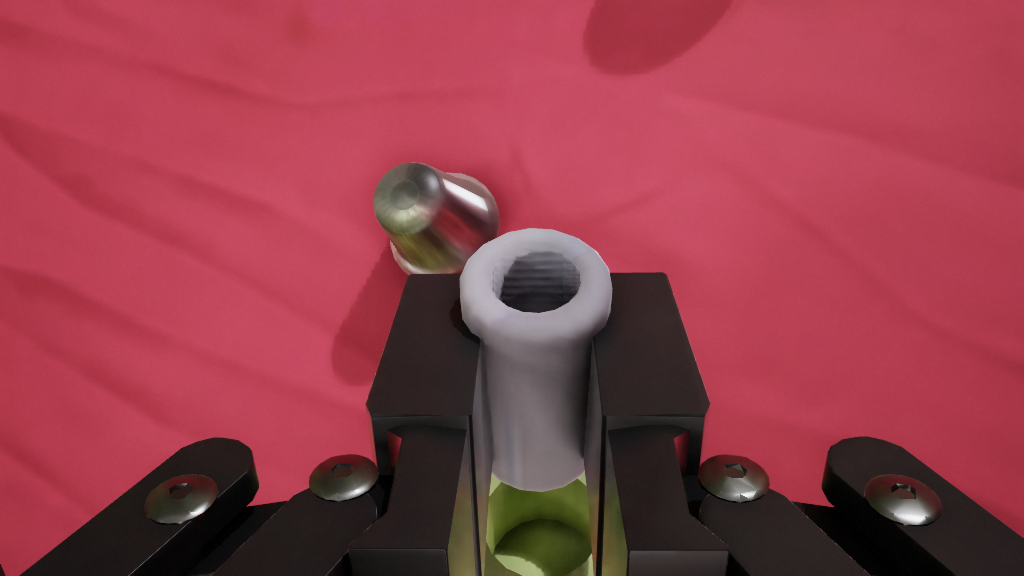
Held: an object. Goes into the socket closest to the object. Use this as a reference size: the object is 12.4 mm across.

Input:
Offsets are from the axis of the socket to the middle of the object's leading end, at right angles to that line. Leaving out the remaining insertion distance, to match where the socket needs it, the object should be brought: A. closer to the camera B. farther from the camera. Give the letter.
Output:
A
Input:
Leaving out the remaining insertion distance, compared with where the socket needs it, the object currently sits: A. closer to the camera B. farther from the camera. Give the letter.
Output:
B
